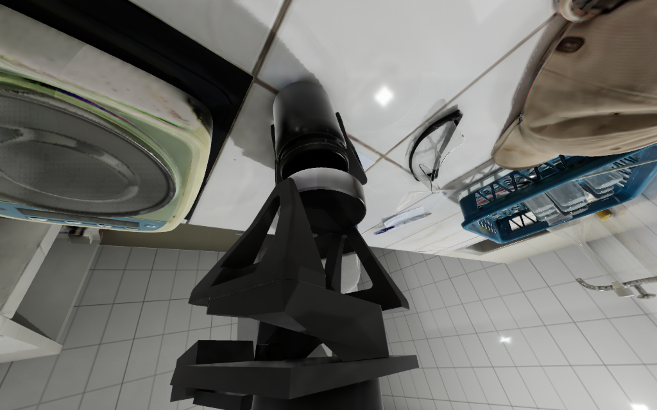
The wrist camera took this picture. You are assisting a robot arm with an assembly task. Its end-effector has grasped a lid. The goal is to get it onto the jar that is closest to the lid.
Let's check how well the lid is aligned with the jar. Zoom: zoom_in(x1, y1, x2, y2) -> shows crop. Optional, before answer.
zoom_in(260, 100, 400, 240)
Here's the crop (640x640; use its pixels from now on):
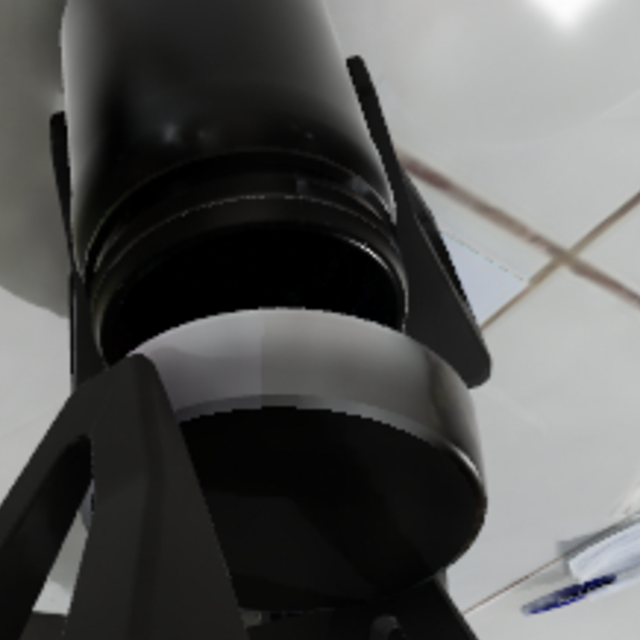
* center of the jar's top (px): [257, 337]
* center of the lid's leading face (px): [285, 443]
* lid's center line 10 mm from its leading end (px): [284, 491]
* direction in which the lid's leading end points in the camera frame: [-0.01, -0.82, 0.57]
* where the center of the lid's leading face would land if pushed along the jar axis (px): [260, 328]
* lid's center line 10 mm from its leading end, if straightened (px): [295, 492]

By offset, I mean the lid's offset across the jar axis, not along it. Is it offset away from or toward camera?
Toward

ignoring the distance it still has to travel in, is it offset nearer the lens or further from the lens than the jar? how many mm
nearer the lens, 2.5 mm

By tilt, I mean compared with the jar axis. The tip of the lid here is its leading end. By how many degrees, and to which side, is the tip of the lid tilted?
10° to the right

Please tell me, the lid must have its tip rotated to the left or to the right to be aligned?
To the left.

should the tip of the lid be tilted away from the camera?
no

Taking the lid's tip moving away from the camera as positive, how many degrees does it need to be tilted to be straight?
-5°

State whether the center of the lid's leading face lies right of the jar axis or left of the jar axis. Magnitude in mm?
right, 1.0 mm

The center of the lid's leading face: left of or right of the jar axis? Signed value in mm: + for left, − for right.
-1.0
